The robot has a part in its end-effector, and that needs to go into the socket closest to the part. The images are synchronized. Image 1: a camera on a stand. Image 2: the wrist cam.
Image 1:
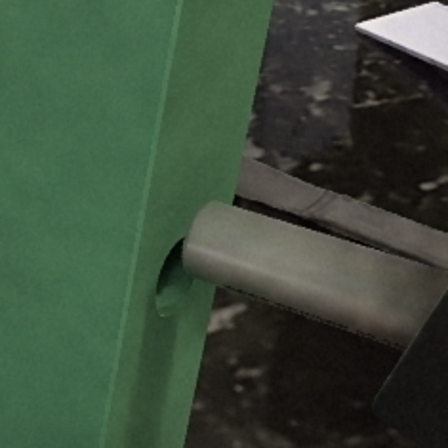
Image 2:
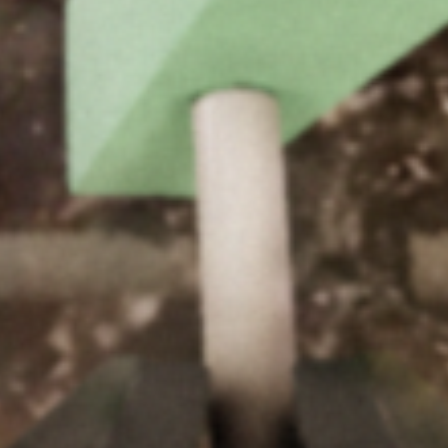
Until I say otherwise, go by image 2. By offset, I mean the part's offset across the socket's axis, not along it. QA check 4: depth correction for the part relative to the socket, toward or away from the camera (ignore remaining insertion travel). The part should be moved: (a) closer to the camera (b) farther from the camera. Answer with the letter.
b
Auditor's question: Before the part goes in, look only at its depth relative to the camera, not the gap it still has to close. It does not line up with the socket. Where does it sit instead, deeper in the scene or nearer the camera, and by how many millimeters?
Nearer the camera, 7 mm
